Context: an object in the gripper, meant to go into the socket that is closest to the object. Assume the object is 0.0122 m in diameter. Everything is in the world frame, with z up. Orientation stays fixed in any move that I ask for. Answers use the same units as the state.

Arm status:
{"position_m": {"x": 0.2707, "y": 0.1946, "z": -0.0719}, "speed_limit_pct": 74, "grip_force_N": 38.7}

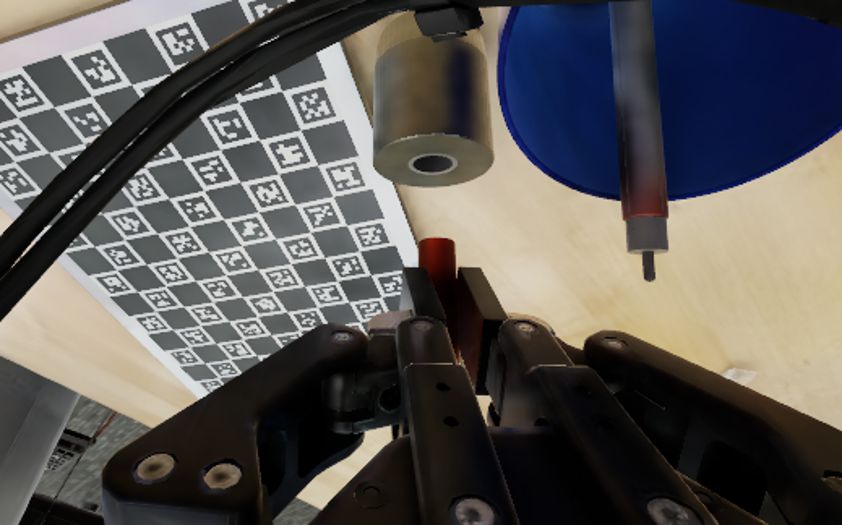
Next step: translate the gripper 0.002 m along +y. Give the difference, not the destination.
{"x": 0.0000, "y": 0.0020, "z": 0.0000}
